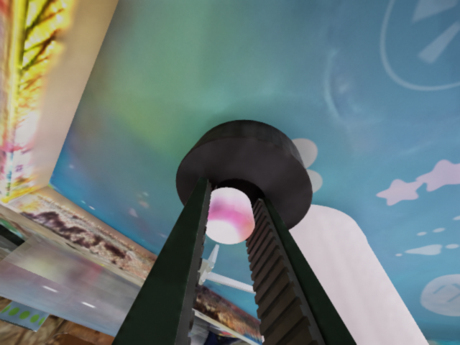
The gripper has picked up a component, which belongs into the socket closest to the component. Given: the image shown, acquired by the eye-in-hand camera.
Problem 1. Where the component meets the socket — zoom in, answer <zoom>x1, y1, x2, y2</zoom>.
<zoom>180, 120, 310, 250</zoom>
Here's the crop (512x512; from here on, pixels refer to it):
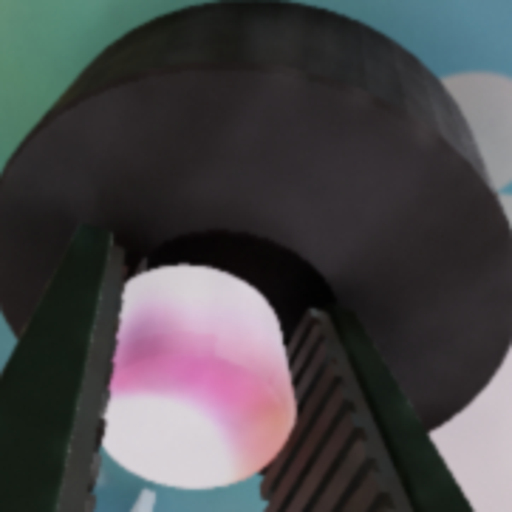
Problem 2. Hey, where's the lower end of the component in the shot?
(190, 340)
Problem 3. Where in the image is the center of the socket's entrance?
(233, 314)
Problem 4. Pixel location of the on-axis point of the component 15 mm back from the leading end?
(189, 421)
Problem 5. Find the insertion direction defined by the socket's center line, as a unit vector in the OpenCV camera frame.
[0.18, -0.56, 0.81]
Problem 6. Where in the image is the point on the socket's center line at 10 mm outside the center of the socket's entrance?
(224, 364)
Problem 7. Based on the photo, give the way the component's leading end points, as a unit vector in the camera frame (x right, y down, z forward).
[0.00, -0.48, 0.88]
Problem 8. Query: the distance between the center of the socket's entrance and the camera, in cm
9.6 cm
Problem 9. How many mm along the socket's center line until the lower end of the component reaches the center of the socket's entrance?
6.5 mm
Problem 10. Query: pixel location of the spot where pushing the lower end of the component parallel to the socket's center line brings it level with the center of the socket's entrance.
(198, 310)
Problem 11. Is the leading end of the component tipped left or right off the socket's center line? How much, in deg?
Left, 9.4°
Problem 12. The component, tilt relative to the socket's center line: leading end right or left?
Left
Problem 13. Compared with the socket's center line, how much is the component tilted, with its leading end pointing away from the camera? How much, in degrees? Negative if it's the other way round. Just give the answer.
+7.6
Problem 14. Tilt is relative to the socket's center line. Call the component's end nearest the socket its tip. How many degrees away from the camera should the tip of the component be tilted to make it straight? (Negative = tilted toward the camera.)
-7.6°
